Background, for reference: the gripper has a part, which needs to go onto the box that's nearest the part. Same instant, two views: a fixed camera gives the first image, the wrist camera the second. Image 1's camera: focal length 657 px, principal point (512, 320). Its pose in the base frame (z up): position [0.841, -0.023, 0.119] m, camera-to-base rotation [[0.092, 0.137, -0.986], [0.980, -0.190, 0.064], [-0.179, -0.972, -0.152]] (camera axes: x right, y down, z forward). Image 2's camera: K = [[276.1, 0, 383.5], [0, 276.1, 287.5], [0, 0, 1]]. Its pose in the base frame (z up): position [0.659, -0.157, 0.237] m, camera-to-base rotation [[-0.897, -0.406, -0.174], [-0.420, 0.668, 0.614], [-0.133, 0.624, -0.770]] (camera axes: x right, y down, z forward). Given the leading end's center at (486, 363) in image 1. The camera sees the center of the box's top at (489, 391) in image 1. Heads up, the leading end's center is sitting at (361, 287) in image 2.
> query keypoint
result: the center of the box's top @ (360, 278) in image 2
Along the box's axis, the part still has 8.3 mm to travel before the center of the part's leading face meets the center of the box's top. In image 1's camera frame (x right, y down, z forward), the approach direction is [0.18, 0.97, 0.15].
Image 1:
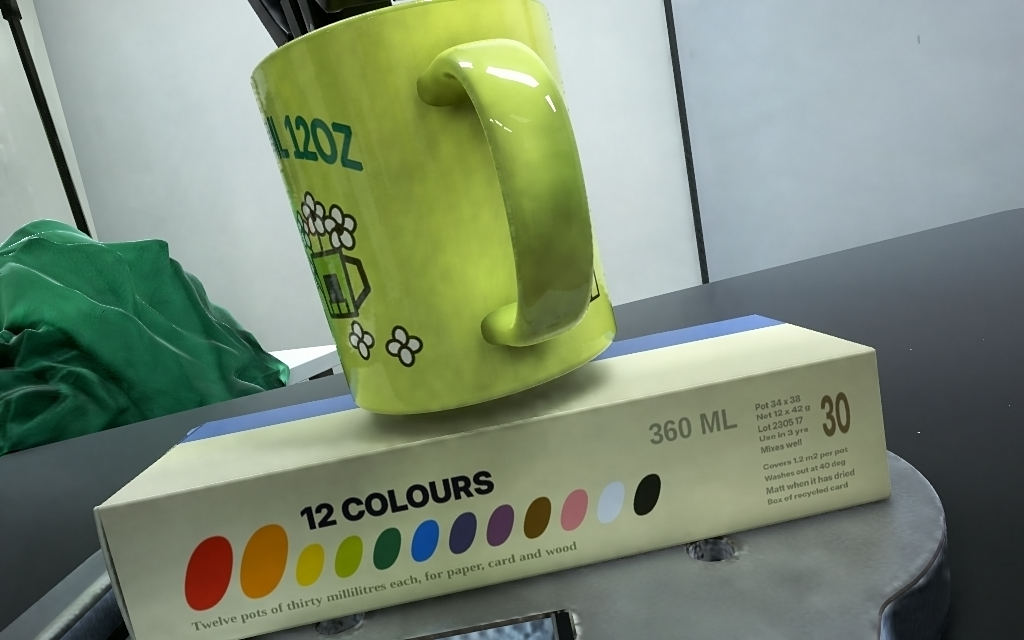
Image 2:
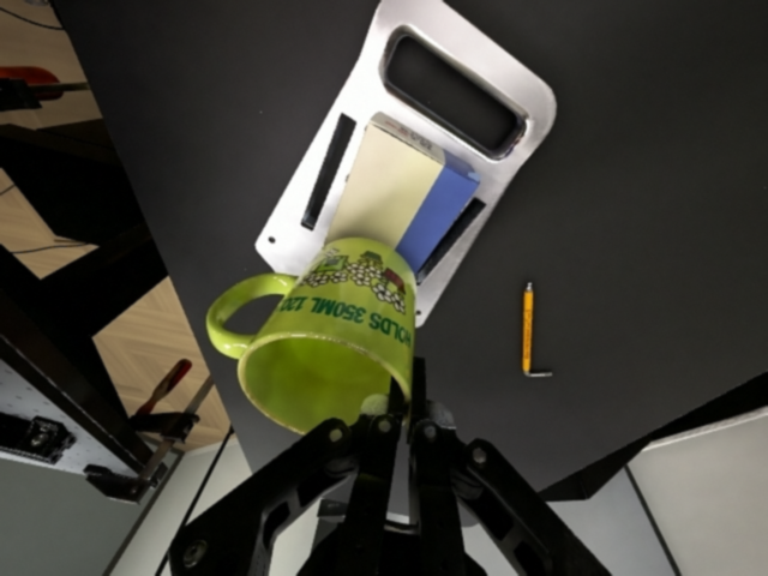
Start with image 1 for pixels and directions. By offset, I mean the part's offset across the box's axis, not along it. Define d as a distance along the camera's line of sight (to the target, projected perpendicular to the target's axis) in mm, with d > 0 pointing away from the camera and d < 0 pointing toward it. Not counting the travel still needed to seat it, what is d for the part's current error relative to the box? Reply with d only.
3.3
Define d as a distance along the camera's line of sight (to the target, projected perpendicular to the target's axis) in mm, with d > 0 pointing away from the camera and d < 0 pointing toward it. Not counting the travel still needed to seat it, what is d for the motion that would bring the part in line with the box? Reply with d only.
-3.3
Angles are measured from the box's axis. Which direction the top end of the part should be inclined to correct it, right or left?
It should be inclined to the right.
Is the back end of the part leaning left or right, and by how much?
Left, 4°
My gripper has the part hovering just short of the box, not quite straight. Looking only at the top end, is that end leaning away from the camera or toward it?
Toward the camera.
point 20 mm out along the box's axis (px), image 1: (477, 329)
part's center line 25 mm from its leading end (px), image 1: (465, 286)
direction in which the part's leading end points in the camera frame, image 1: [0.24, 0.95, 0.19]
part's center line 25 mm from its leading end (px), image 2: (354, 307)
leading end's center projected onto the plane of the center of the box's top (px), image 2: (363, 280)
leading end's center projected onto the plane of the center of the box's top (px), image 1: (490, 388)
